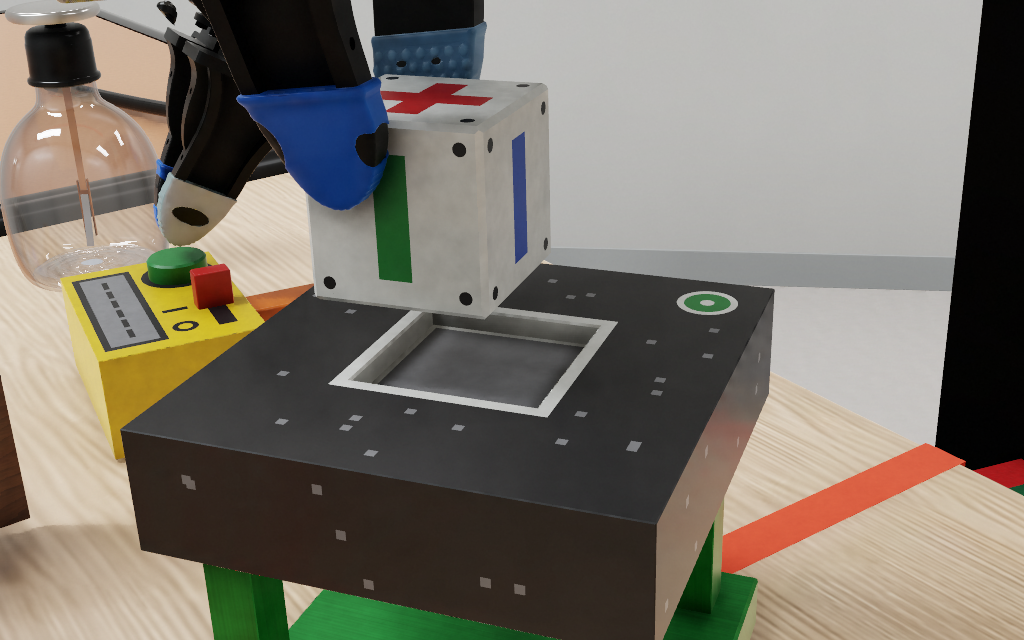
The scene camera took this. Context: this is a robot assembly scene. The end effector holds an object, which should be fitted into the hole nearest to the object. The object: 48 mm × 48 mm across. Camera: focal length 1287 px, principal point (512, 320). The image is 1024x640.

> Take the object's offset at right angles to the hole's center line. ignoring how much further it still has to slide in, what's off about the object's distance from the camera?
it's too far
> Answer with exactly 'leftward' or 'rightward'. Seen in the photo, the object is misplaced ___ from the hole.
leftward
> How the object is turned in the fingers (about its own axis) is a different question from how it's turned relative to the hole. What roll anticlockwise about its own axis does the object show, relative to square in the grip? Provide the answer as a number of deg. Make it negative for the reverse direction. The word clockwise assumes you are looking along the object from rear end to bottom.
-1
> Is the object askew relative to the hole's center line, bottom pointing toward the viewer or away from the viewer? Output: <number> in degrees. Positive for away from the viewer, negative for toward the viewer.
-1
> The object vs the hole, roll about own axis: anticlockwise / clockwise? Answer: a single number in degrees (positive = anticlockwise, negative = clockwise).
0
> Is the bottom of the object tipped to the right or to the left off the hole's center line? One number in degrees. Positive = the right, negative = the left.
0
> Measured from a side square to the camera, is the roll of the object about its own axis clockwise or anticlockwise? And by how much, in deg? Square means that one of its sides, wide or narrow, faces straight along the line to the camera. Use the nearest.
Clockwise, 25°
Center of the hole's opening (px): (479, 351)
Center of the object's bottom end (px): (436, 277)
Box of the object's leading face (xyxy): [312, 239, 552, 322]
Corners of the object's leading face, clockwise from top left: (312, 300), (394, 239), (552, 256), (487, 322)
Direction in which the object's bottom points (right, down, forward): [0.03, 0.92, 0.39]
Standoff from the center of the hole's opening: 17 mm
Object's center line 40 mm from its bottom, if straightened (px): (428, 129)
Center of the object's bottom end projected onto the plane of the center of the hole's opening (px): (440, 335)
